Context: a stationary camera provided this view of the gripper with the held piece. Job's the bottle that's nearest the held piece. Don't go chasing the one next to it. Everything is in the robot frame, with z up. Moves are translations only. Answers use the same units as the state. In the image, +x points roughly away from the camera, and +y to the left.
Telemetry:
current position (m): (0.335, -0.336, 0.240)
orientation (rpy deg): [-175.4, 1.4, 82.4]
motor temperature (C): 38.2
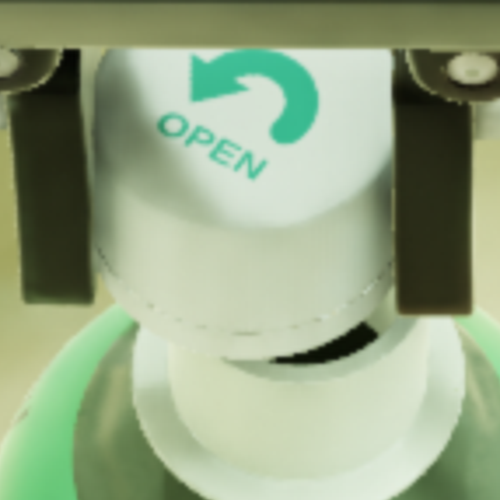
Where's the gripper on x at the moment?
0.335 m
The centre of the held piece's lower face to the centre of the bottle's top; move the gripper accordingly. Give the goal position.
(0.331, -0.340, 0.239)
